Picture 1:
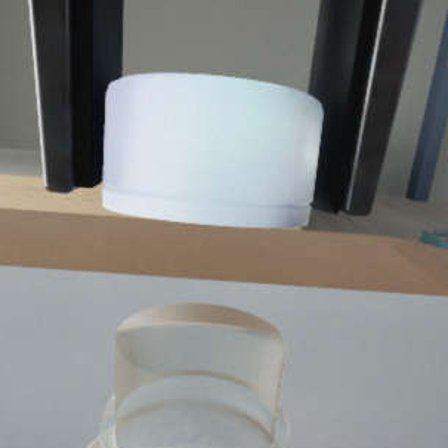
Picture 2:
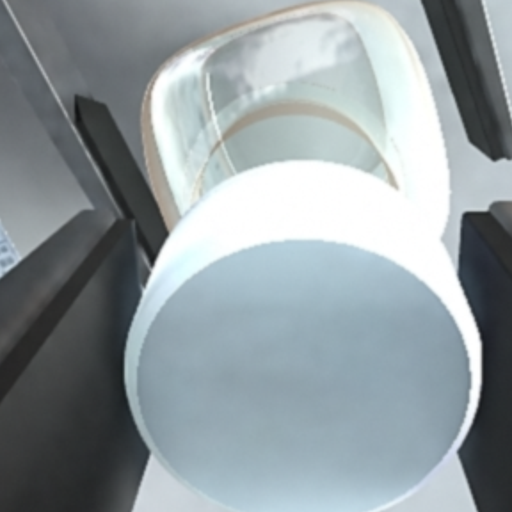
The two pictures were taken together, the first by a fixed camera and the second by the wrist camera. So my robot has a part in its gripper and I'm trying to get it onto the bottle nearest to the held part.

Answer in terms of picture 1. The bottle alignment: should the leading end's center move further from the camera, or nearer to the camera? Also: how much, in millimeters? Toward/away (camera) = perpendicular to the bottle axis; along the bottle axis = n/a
4.7 mm nearer
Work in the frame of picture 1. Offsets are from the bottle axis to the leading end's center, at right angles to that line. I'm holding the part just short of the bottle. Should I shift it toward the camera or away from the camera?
I should shift it toward the camera.
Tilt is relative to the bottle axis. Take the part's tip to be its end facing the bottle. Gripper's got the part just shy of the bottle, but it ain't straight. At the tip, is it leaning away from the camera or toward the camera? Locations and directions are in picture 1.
Toward
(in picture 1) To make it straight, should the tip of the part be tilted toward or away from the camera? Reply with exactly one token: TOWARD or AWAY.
AWAY
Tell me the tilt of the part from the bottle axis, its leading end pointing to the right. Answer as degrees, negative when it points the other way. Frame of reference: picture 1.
-1
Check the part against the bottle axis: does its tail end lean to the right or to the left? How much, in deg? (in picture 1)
1° right
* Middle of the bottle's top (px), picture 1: (201, 336)
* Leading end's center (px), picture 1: (206, 213)
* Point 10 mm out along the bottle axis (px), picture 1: (204, 288)
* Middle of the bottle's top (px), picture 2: (296, 225)
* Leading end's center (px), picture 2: (303, 305)
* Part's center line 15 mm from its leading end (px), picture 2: (303, 367)
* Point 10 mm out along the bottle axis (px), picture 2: (296, 242)
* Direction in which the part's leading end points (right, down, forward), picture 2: [0.01, -0.47, 0.88]
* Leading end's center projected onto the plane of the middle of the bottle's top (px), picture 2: (300, 255)
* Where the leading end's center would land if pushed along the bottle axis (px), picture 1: (198, 325)
